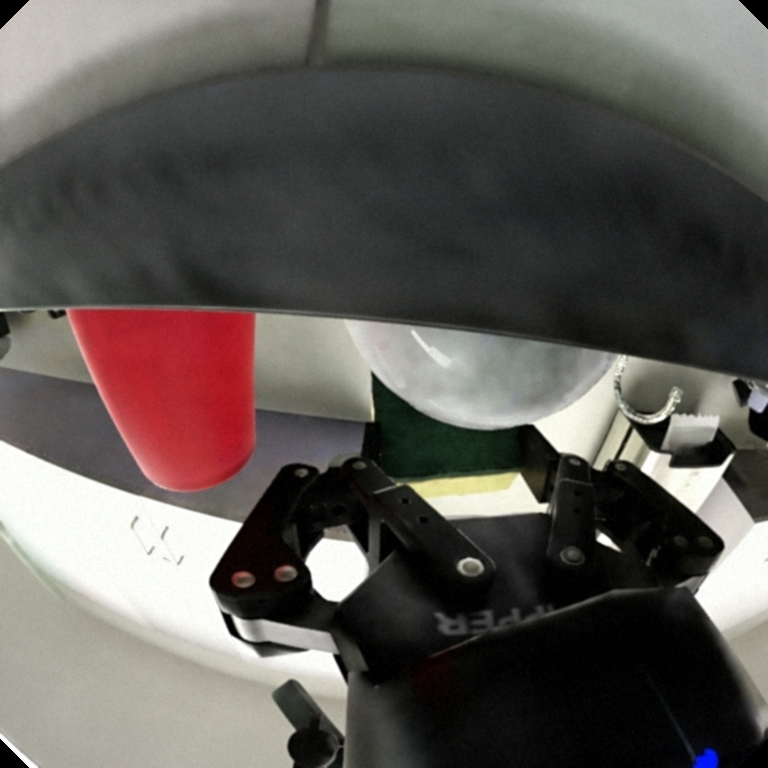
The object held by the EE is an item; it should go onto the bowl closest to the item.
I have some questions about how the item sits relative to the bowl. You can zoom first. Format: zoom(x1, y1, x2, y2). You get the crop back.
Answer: zoom(280, 220, 590, 530)
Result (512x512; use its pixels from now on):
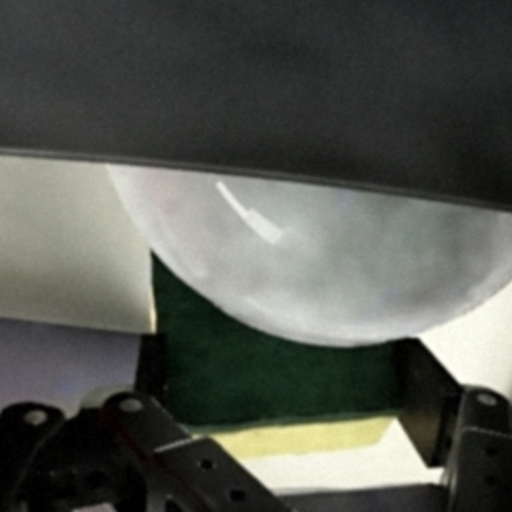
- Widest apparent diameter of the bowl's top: 237 px
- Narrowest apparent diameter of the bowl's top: 114 px
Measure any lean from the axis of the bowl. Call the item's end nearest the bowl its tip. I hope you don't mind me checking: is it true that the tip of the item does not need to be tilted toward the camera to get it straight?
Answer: Yes
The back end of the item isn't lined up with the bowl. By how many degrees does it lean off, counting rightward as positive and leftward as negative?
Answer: -2.8°
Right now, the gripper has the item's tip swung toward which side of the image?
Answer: Right
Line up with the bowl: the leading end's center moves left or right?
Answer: Right
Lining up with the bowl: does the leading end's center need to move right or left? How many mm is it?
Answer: Right, 8.0 mm
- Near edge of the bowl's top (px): (298, 342)
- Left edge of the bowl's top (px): (191, 251)
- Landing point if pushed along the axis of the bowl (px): (284, 248)
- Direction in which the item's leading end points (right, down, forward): [0.04, -0.70, -0.71]
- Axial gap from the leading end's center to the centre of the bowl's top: 18.7 mm
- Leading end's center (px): (273, 304)
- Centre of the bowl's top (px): (308, 274)
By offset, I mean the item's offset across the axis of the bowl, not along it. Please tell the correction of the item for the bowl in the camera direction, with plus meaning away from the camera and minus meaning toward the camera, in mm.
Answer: -12.9 mm
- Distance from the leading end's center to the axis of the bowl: 15.2 mm
